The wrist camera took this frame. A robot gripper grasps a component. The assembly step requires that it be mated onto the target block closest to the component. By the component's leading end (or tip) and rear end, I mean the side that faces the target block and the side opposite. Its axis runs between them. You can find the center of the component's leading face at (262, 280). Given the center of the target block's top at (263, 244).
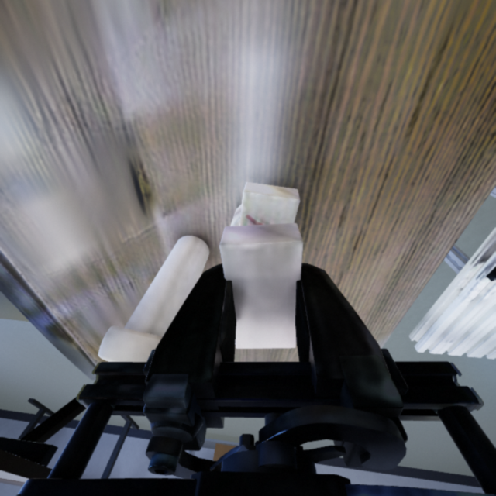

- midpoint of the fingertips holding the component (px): (262, 287)
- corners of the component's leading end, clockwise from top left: (224, 225), (296, 222), (291, 322), (238, 323)
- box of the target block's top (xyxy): [234, 191, 301, 283]
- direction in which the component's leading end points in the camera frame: [0.04, -0.52, 0.85]
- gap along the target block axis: 29.0 mm
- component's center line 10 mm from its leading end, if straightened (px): (261, 297)
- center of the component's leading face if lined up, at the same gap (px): (260, 279)
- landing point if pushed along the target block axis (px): (265, 245)
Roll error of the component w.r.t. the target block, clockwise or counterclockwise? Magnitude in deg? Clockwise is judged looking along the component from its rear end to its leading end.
counterclockwise, 11°
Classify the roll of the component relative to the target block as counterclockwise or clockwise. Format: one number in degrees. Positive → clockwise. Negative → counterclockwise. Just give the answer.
-11
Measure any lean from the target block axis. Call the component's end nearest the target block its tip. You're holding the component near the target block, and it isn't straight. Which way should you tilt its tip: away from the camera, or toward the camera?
toward
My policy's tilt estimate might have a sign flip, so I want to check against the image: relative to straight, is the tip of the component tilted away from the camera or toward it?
The tip is tilted away from the camera.
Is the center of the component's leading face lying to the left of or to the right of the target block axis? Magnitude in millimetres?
right, 1.3 mm
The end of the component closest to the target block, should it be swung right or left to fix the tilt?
It should be swung right.
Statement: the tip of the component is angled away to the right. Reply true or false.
false
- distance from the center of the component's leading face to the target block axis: 1.5 mm
